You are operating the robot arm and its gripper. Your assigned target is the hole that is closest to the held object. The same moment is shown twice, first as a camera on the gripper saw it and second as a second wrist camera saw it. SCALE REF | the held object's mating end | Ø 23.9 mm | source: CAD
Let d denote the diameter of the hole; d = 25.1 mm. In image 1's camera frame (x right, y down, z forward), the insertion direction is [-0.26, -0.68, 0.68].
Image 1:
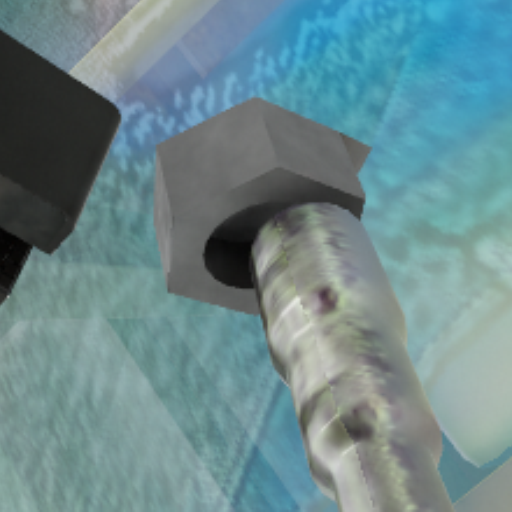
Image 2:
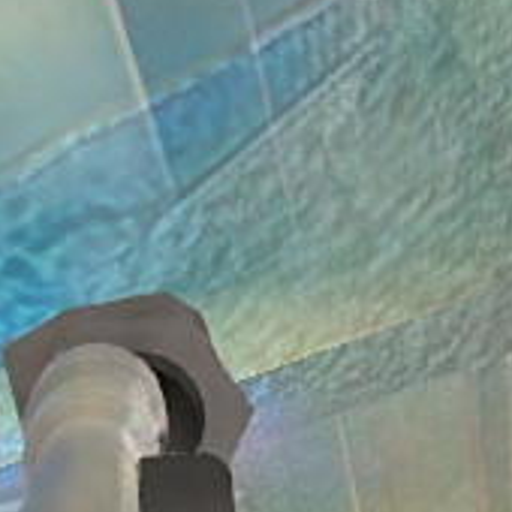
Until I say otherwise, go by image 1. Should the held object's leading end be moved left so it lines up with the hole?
yes
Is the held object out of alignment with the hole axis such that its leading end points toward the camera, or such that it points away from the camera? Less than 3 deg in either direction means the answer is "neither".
away
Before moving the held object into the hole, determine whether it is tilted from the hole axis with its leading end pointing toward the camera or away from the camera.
away
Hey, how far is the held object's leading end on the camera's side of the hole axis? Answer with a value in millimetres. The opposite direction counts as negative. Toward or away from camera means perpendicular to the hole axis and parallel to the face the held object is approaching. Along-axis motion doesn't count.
+0.1
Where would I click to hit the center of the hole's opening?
(266, 246)
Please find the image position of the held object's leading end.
(310, 255)
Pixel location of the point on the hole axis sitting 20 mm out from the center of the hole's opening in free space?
(290, 326)
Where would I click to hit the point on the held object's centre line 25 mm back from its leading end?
(334, 329)
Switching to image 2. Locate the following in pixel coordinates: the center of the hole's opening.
(138, 417)
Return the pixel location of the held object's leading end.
(98, 407)
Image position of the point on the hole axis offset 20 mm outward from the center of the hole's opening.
(142, 399)
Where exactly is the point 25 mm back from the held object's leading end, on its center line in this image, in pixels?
(95, 430)
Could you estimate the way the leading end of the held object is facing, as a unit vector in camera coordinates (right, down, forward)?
[-0.04, -0.19, 0.98]
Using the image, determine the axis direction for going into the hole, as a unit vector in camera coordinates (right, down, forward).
[-0.07, 0.13, 0.99]
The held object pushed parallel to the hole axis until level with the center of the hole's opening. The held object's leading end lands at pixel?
(97, 412)
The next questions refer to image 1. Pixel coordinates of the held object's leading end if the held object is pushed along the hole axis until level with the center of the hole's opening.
(303, 234)
